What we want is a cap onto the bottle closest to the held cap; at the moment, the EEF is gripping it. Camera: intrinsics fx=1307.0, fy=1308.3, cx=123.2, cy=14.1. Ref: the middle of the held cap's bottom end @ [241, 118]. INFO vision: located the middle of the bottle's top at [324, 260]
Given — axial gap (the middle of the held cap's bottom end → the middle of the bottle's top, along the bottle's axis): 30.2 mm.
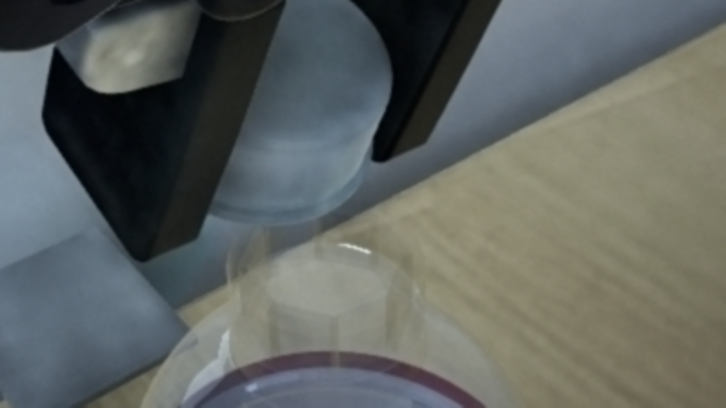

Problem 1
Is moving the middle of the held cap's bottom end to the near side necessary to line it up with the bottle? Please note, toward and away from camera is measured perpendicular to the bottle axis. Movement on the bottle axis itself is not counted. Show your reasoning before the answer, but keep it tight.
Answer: Lower end at [241, 118], bottle at [324, 260]
Gap along the axis ≈ 30.2 mm
Pushed straight on, it lands at [257, 313]
Its miss has a component of 50.7 px to the near side
Scale that way ≈ 5.77 px/mm
Offset = 50.7 / 5.77 = 8.8 mm
So: no

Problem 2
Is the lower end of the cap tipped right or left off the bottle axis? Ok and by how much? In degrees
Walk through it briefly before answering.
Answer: Lower end at [241, 118]
10 mm back along its center line: [265, 57]
If it were straight, that would be at [236, 43]
The difference has a component of 28.6 px right
At about 9.5 px/mm, that's 28.6 / 9.5 = 3.0 mm
Its top leans asin(3.0 / 10) = 17° that way, so its lower end points left
So: left, 17°

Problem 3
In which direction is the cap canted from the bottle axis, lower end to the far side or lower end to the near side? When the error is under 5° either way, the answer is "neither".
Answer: far side
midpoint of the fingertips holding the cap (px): [230, 139]
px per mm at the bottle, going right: 7.9
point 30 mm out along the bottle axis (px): [317, 69]
